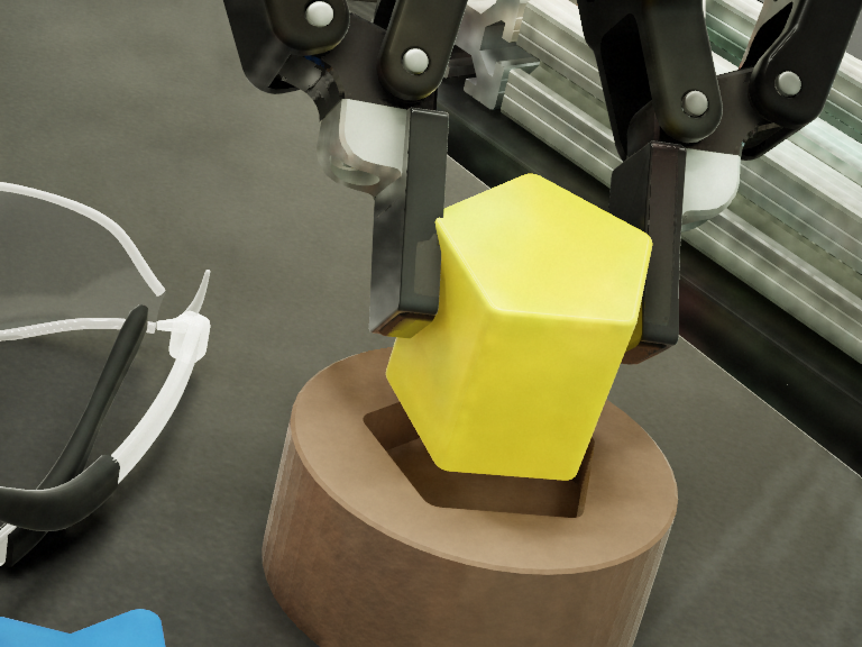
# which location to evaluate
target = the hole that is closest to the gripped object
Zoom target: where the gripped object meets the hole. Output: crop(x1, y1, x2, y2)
crop(160, 90, 680, 610)
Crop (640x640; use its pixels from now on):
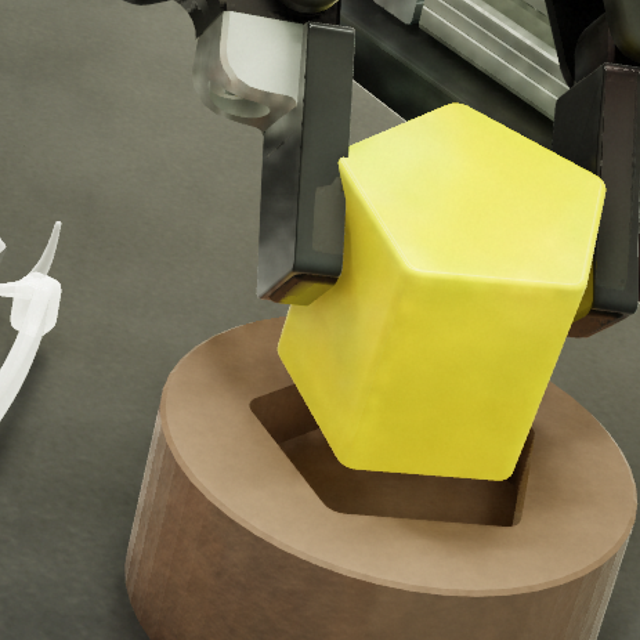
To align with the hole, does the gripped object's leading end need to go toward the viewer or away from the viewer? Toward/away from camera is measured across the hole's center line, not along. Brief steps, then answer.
Bottom at x=410, y=391, hole at x=401, y=443
Gap along the axis ≈ 7.8 mm
Pushed straight in, it lands at x=399, y=434
Its miss has a component of 8.1 px away from the viewer
Scale that way ≈ 3.48 px/mm
Offset = 8.1 / 3.48 = 2.3 mm
Answer: toward
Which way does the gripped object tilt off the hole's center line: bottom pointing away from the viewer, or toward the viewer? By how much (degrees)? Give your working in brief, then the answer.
Bottom at x=410, y=391
30 mm back along its center line: x=461, y=245
If it were straight, that would be at x=456, y=220
The difference has a component of 19.3 px toward the viewer
At about 3.21 px/mm, that's 19.3 / 3.21 = 6.0 mm
Its rear end leans asin(6.0 / 30) = 12° that way, so its bottom points away from the viewer
Answer: away, 12°
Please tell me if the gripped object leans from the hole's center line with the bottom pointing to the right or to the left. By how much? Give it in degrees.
left, 3°
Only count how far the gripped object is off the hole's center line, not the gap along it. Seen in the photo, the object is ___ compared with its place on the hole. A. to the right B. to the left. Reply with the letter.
B
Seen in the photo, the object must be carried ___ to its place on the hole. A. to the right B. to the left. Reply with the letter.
A
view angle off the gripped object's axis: 48°
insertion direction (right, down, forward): [-0.21, 0.85, 0.49]
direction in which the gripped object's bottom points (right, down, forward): [-0.23, 0.72, 0.65]
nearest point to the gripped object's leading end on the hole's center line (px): x=412, y=400
